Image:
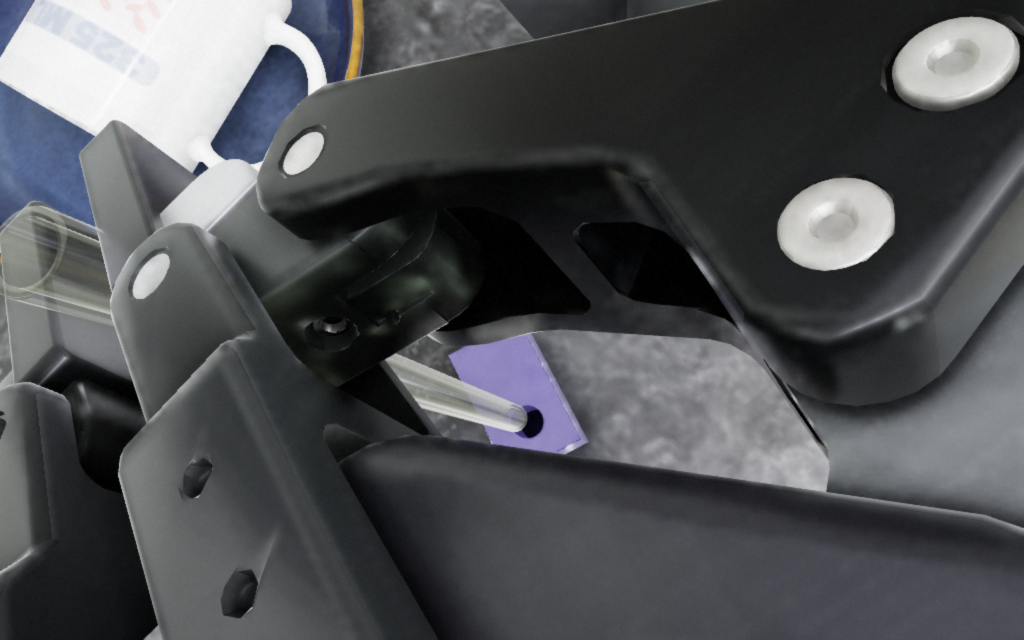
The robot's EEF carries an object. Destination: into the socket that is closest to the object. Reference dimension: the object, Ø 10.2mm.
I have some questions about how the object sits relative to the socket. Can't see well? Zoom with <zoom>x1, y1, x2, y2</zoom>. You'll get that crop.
<zoom>440, 370, 560, 490</zoom>
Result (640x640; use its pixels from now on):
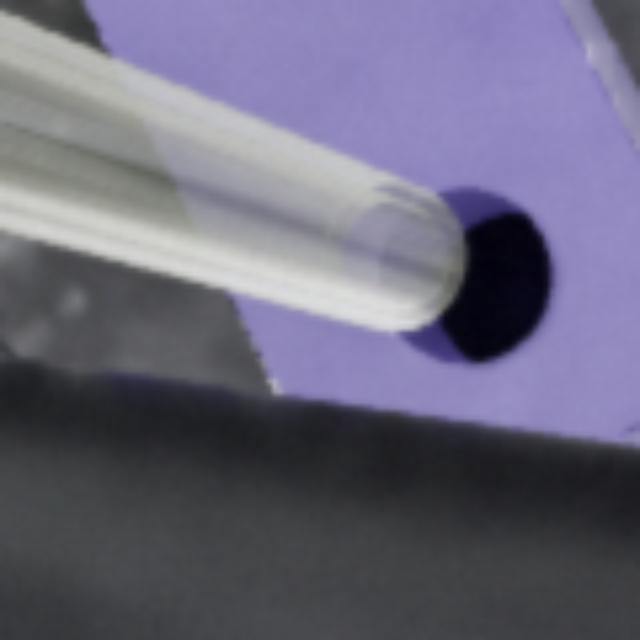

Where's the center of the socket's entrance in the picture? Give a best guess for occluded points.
(465, 276)

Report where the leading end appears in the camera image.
(394, 256)

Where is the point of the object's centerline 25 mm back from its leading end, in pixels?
(299, 224)

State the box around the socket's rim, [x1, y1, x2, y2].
[379, 188, 552, 364]

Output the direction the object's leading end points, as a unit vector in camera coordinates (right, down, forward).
[0.24, 0.21, 0.95]

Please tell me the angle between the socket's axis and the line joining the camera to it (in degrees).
9

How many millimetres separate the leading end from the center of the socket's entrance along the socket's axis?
Can't tell exactly when looking along the axis: probably 0 to 8 mm. A side view would help.

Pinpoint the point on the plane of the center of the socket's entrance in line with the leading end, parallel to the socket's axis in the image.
(398, 258)

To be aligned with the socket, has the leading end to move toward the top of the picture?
No

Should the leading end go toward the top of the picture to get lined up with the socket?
No

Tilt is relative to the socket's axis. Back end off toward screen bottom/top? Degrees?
Toward screen top, 2°

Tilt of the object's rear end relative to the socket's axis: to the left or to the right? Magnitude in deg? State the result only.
5° left

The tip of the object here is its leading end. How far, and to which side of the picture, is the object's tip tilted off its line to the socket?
5° to the right

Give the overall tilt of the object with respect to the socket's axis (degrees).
5
